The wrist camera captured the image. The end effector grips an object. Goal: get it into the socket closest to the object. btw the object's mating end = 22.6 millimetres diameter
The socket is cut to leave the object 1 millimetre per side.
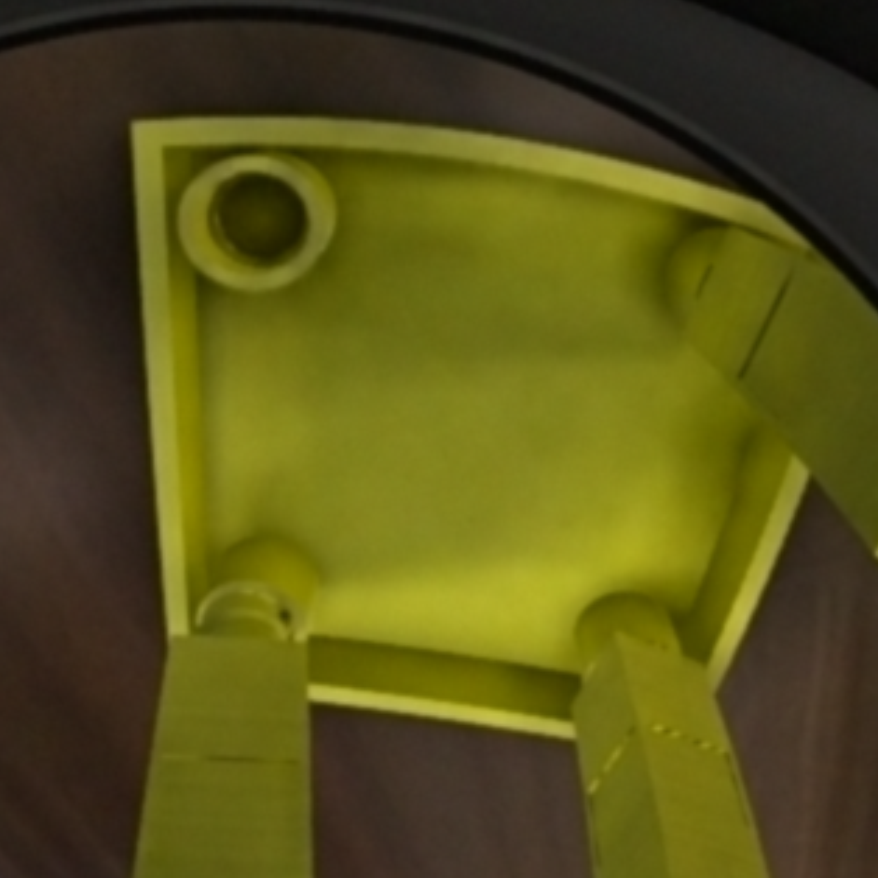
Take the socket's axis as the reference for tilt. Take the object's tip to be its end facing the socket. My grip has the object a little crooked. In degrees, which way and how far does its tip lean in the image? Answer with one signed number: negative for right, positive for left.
8°
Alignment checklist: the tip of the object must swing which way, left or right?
right
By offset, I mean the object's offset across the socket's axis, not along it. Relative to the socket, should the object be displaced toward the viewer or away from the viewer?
Away from the viewer
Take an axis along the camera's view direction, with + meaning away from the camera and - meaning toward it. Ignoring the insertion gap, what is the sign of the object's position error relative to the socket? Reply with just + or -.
-
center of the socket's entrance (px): [251, 627]
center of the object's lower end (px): [240, 623]
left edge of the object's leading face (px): [200, 615]
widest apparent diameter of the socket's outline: 87 px
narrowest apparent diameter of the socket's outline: 68 px
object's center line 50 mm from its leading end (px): [231, 765]
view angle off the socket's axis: 37°
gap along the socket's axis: 20 mm
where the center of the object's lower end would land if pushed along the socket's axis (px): [253, 582]
